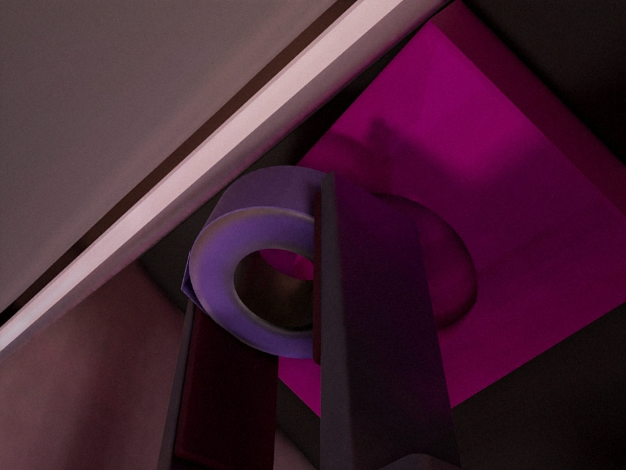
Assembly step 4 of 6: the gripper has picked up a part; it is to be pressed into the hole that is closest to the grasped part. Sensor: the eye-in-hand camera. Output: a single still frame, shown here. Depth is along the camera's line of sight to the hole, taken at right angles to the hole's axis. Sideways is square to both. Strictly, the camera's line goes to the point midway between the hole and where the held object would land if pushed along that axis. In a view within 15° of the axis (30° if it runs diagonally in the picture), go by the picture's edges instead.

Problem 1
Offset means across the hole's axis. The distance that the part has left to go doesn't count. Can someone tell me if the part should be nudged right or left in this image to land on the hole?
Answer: It should be nudged right.
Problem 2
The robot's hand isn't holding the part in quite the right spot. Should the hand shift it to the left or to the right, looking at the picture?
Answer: It should shift it to the right.
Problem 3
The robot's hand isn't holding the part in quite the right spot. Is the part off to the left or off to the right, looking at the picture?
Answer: It's off to the left.
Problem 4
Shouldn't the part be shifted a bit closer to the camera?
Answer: No
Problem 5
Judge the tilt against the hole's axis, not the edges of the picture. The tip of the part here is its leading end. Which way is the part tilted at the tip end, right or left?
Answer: Left
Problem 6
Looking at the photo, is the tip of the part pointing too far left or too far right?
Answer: It's pointing too far left.
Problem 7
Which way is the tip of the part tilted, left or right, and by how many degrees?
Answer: Left, 12.8 degrees
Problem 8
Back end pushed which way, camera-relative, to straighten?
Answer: Toward the camera.
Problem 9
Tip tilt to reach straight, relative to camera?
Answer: 2.9° away from the camera.
